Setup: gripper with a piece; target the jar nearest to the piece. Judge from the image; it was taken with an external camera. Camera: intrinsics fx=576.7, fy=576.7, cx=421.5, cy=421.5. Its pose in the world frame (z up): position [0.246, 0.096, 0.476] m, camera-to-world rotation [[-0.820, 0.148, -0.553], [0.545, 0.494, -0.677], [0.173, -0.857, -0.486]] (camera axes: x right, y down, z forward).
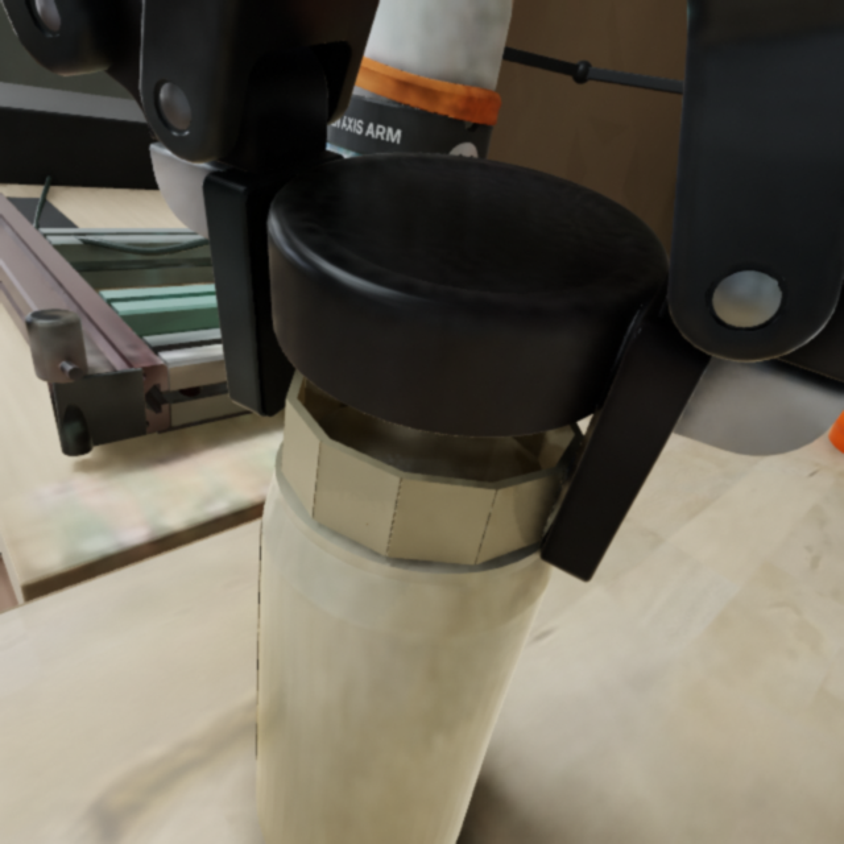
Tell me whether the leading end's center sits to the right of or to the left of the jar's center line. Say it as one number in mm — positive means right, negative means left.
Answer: 0.1

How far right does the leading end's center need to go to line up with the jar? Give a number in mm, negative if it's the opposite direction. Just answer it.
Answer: -0.1

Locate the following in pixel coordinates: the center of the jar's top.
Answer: [436, 399]

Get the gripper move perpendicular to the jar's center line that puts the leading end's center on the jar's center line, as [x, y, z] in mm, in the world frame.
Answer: [1.4, 1.5, 0.0]

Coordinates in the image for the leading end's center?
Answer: [453, 322]

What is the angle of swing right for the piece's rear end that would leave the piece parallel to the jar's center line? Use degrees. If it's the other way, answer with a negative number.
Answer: 1

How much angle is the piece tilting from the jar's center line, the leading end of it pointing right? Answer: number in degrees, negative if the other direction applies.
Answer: 1

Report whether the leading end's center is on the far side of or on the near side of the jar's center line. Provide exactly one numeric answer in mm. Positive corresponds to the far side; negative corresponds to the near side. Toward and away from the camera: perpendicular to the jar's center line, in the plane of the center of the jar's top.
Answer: 2.1

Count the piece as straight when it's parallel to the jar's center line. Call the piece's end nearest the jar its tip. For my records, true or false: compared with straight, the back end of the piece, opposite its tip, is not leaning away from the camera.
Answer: True

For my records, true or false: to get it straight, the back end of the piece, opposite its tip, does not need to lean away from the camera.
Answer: False

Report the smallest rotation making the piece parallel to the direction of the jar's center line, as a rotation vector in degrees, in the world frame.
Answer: [7, -8, 0]

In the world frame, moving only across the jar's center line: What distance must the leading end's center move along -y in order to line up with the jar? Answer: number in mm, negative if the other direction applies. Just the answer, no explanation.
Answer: -1.5

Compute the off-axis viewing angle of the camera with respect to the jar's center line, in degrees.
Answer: 63°

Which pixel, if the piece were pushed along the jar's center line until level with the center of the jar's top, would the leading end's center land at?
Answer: [438, 393]

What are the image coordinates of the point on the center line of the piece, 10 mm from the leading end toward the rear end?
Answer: [465, 254]

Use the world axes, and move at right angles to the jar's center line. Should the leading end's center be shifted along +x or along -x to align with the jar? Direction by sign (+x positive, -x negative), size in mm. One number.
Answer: 1.4
